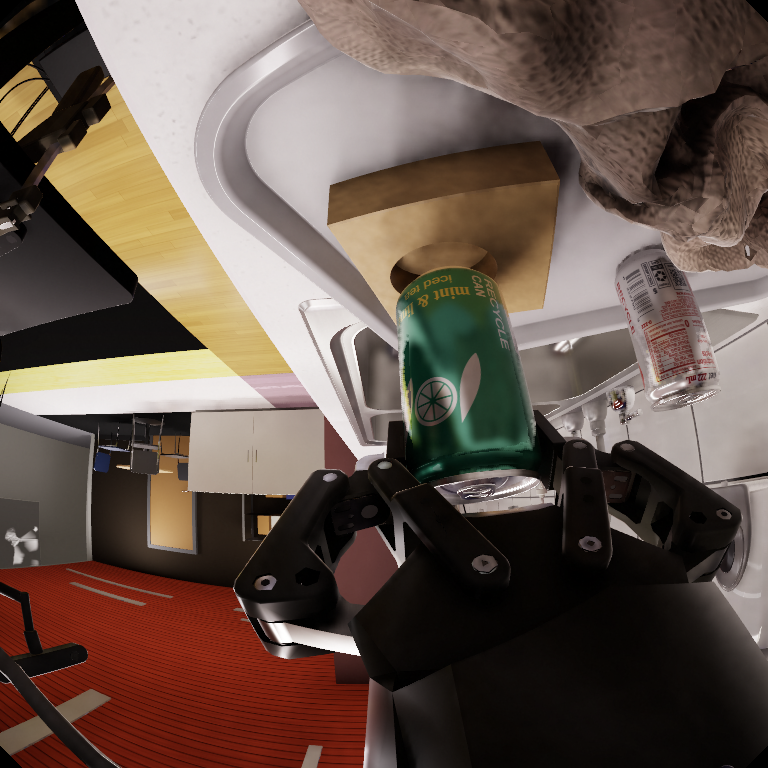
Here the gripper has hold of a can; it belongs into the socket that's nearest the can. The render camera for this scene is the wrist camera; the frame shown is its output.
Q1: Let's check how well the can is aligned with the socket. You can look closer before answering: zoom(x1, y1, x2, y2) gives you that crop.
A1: zoom(220, 210, 660, 650)
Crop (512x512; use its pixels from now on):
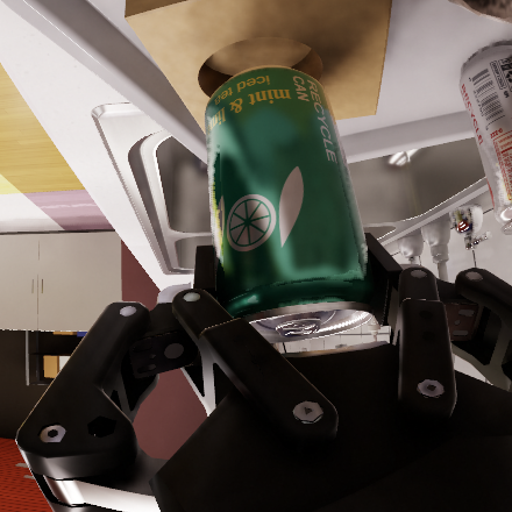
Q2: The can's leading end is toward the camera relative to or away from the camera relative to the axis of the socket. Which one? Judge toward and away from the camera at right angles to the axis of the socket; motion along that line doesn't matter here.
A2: Away
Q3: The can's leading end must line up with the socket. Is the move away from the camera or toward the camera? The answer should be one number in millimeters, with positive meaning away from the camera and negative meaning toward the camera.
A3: -2.9
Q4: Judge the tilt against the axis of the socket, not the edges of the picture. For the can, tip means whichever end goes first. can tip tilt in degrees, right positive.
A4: -2
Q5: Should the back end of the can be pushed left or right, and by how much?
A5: Left, 2°
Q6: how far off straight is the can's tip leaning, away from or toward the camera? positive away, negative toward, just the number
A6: +11°
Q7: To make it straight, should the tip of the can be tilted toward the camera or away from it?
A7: The tip should be tilted 11° toward the camera.
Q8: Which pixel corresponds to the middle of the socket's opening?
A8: (260, 76)
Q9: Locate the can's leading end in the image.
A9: (265, 100)
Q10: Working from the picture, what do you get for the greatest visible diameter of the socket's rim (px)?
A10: 126
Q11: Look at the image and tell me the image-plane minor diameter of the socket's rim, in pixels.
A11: 69
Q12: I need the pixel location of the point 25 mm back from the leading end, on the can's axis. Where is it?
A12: (272, 142)
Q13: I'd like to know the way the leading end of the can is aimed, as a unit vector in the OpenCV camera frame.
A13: [-0.03, -0.88, 0.48]
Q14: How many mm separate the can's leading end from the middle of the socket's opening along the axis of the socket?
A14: 11.5 mm
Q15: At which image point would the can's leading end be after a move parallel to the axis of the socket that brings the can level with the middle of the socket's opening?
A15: (262, 79)
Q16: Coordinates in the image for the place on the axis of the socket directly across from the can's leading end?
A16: (263, 97)
